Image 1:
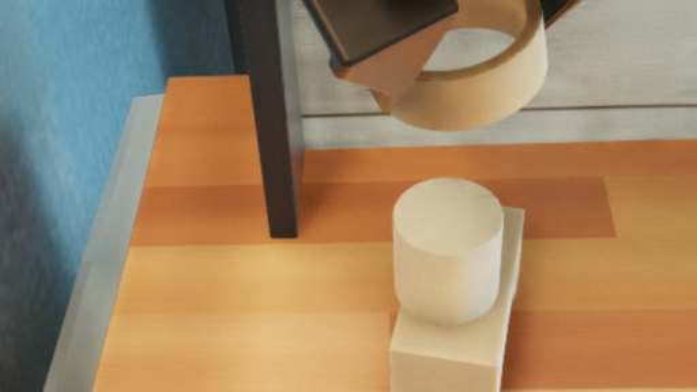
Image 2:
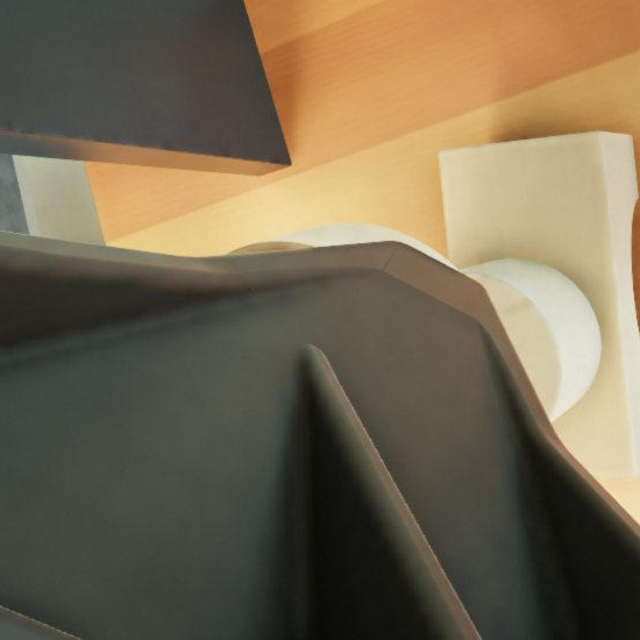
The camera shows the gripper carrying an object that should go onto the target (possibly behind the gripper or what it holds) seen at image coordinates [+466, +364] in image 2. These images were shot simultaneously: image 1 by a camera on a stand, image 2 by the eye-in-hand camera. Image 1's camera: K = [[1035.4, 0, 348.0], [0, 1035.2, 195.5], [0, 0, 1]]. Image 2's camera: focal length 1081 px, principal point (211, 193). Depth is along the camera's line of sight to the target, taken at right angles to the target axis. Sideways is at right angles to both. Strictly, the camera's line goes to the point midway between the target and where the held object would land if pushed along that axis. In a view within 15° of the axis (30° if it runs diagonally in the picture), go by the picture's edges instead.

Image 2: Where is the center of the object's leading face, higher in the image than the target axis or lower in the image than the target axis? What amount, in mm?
Higher, 3.1 mm
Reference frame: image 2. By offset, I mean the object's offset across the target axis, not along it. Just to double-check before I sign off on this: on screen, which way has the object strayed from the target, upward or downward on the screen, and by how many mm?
Upward, 3.1 mm
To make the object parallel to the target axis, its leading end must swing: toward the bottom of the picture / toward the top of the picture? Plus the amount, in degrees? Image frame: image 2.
Down, 1°
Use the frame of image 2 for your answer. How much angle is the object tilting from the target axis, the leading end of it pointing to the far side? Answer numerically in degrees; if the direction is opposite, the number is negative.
-9
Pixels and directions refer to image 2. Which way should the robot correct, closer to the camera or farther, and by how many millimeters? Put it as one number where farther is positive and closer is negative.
+3.2 mm
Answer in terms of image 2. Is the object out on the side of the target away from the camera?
No
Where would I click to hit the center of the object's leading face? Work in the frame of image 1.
(460, 73)
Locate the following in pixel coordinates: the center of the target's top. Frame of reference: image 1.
(447, 213)
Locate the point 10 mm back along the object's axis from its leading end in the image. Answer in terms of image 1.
(454, 39)
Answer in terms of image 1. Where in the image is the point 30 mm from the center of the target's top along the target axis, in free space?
(449, 125)
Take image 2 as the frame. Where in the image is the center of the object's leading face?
(364, 387)
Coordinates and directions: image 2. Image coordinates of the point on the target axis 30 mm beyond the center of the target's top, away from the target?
(394, 401)
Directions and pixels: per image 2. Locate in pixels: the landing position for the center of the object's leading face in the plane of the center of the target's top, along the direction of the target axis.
(475, 337)
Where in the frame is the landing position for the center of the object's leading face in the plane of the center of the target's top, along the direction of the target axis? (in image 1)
(457, 203)
